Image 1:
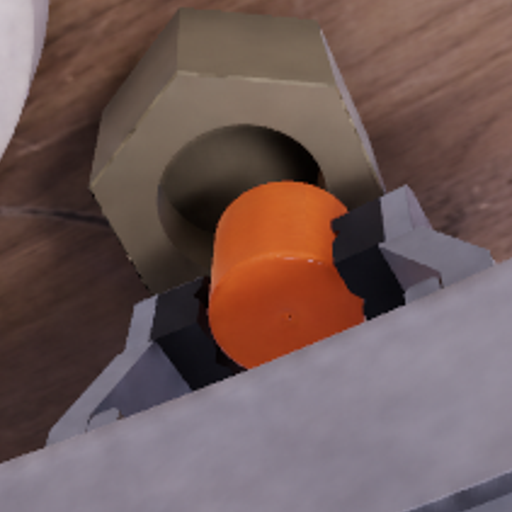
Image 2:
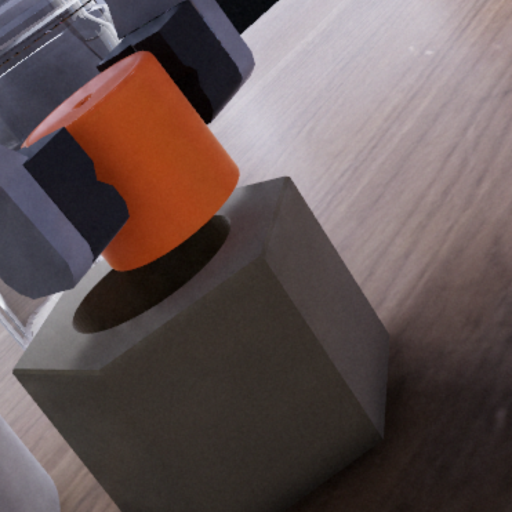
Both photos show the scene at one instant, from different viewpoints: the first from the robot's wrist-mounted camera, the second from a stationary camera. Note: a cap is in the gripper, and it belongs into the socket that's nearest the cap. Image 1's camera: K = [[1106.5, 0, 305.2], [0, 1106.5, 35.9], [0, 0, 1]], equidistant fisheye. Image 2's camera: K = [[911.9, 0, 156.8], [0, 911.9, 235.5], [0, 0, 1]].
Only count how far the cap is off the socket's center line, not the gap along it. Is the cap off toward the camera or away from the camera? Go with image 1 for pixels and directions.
away from the camera

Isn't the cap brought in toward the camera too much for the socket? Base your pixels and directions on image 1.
No

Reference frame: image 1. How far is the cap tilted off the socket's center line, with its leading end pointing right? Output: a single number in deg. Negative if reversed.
4

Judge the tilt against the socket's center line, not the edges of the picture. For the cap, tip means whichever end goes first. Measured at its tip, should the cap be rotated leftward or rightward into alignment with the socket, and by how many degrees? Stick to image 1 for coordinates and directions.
Leftward, 4°

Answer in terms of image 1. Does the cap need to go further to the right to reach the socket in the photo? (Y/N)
N

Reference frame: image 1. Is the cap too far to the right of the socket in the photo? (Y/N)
Y
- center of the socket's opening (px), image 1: [242, 202]
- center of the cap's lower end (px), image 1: [286, 243]
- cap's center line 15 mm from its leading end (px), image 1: [286, 288]
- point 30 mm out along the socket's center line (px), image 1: [249, 288]
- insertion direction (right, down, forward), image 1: [-0.09, -0.34, 0.94]
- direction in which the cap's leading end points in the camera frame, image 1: [-0.02, -0.37, 0.93]
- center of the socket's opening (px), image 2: [150, 271]
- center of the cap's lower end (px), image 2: [173, 216]
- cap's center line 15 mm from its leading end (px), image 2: [118, 146]
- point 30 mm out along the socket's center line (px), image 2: [48, 127]
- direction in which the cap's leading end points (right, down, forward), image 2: [0.60, 0.74, 0.30]
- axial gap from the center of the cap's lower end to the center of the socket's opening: 6.8 mm
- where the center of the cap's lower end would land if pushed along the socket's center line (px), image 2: [195, 248]
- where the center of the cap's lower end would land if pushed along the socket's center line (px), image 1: [283, 225]
